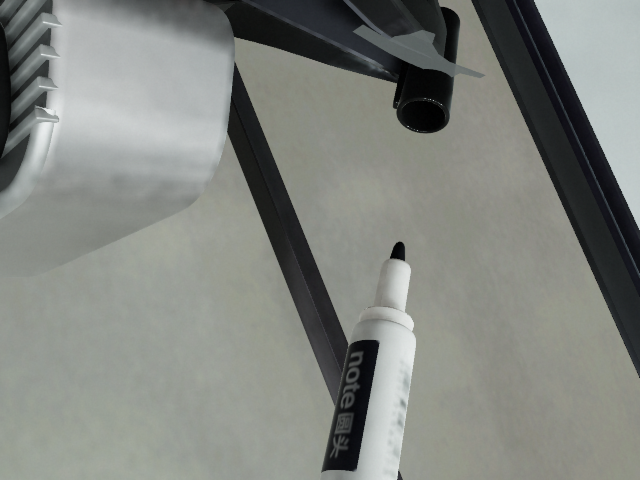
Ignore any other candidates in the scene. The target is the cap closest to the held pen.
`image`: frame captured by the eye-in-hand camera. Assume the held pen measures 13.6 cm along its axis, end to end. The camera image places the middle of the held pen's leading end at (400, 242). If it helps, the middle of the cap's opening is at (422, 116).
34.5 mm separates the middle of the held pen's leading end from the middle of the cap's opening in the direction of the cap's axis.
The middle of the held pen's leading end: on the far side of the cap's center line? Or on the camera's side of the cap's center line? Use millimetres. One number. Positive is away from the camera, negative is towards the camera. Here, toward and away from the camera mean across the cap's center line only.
+8.4

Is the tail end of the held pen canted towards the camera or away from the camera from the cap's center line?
towards

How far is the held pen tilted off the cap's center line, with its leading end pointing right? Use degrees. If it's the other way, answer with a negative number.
0
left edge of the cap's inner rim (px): (400, 113)
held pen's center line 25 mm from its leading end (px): (385, 328)
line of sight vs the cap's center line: 49 degrees
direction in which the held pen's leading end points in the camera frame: [0.21, -0.80, 0.57]
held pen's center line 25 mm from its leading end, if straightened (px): (383, 333)
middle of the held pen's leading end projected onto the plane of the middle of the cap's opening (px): (420, 136)
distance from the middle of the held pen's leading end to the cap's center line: 8.4 mm
